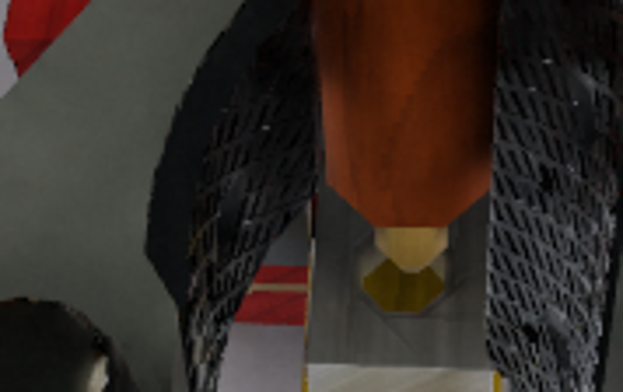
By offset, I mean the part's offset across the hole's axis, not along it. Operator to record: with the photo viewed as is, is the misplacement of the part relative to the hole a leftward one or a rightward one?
Rightward

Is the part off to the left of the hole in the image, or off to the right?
It's off to the right.

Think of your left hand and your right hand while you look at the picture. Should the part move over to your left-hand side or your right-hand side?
It should move over to the left-hand side.

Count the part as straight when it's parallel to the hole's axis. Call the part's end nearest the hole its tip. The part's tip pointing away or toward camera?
toward
